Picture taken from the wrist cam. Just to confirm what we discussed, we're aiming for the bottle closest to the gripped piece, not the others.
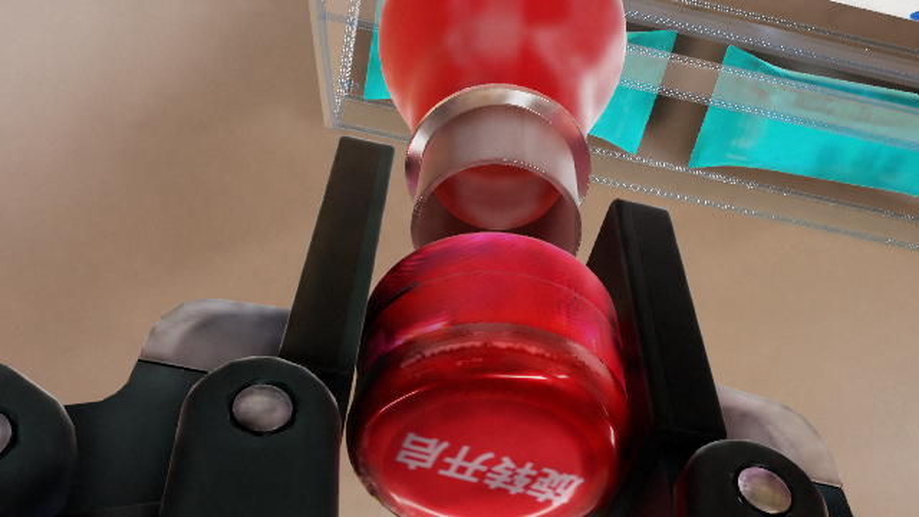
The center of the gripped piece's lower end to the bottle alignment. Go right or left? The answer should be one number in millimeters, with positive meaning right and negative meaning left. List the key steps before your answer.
Leading end at (489, 329), bottle at (495, 234)
Gap along the axis ≈ 24.7 mm
Pushed straight on, it lands at (493, 214)
Its miss has a component of 2.8 px left
Scale that way ≈ 7.32 px/mm
Offset = 2.8 / 7.32 = 0.4 mm
So: 0.4
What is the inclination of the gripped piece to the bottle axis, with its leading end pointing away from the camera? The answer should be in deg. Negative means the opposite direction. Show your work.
Leading end at (489, 329)
10 mm back along its center line: (489, 396)
If it were straight, that would be at (487, 390)
The difference has a component of 6.3 px farther from the camera
At about 7.23 px/mm, that's 6.3 / 7.23 = 0.9 mm
Its rear end leans asin(0.9 / 10) = 5° that way, so its leading end points closer to the camera
So: -5
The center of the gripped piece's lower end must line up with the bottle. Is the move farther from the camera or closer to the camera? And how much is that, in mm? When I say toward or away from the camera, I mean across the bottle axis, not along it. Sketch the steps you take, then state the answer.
Leading end at (489, 329), bottle at (495, 234)
Gap along the axis ≈ 24.7 mm
Pushed straight on, it lands at (493, 214)
Its miss has a component of 19.5 px closer to the camera
Scale that way ≈ 6.23 px/mm
Offset = 19.5 / 6.23 = 3.1 mm
So: 3.1 mm farther
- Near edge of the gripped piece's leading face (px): (492, 228)
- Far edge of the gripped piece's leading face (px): (486, 412)
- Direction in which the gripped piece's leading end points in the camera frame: [0.03, -0.63, 0.78]
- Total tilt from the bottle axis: 5°
